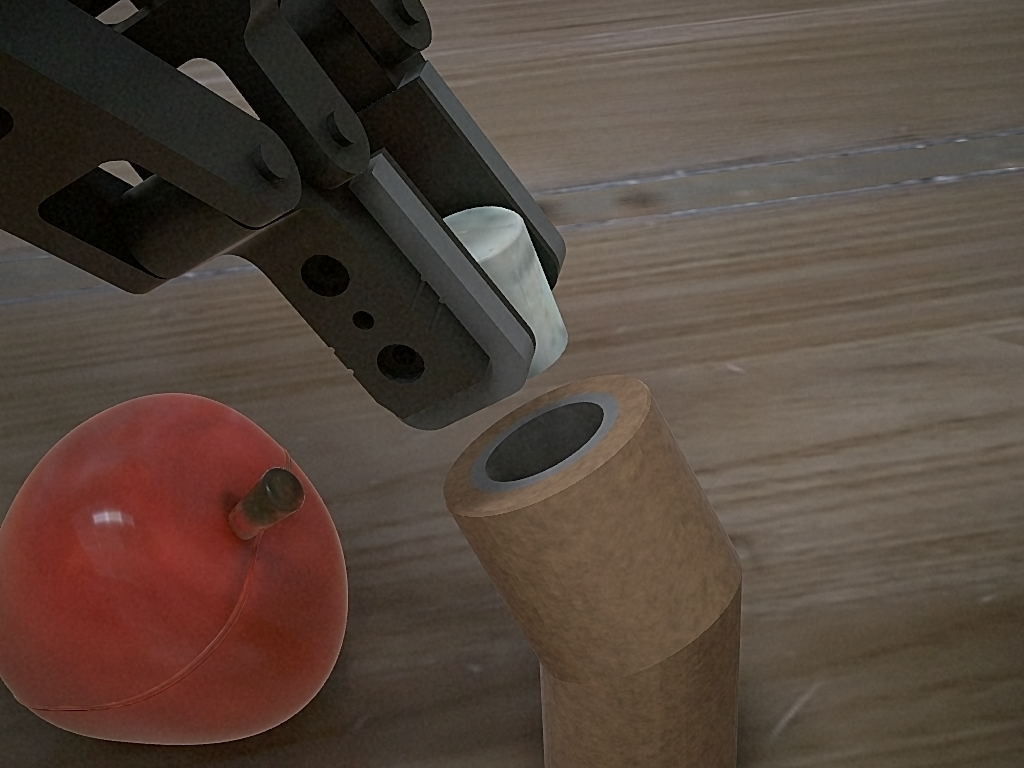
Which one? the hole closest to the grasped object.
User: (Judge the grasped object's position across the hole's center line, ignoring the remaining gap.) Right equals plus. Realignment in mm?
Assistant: -1.6 mm

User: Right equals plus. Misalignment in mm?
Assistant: 1.6 mm

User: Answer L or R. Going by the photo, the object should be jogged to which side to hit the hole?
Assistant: L

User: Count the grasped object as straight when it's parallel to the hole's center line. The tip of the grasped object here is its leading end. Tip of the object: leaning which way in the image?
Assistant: Left

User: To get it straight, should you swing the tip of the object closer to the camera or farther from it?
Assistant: closer
